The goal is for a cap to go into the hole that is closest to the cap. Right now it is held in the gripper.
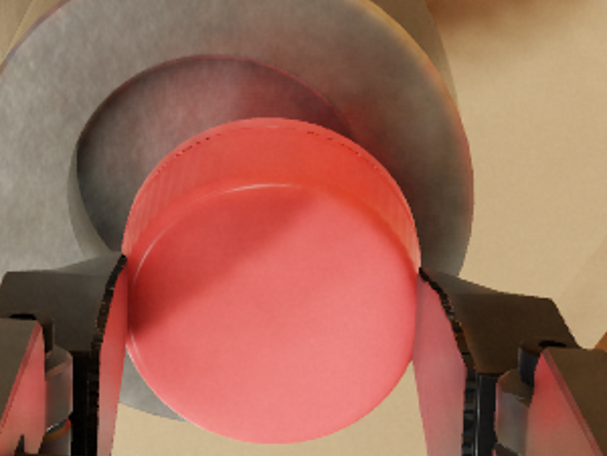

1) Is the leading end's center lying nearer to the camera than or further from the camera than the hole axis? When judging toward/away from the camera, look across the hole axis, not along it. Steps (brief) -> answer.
Leading end at [270, 251], hole at [217, 197]
Gap along the axis ≈ 5.7 mm
Pushed straight in, it lands at [270, 234]
Its miss has a component of 31.4 px further from the camera
Scale that way ≈ 6.68 px/mm
Offset = 31.4 / 6.68 = 4.7 mm
Answer: further
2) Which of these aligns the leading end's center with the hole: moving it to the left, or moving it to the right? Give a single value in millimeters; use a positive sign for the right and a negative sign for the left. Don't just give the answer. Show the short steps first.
Leading end at [270, 251], hole at [217, 197]
Gap along the axis ≈ 5.7 mm
Pushed straight in, it lands at [270, 234]
Its miss has a component of 56.4 px to the right
Scale that way ≈ 7.21 px/mm
Offset = 56.4 / 7.21 = 7.8 mm
Answer: -7.8
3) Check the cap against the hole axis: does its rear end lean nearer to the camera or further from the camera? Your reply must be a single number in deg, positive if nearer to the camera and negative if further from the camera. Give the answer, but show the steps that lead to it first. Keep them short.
Leading end at [270, 251]
10 mm back along its center line: [269, 288]
If it were straight, that would be at [268, 284]
The difference has a component of 3.2 px further from the camera
At about 7.03 px/mm, that's 3.2 / 7.03 = 0.5 mm
Its rear end leans asin(0.5 / 10) = 3° that way, so its leading end points nearer to the camera
Answer: -3
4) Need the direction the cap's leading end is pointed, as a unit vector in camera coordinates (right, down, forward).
[0.08, -0.28, 0.96]
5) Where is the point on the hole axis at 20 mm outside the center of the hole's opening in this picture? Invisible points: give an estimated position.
[209, 260]
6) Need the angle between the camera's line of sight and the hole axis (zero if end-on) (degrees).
23°
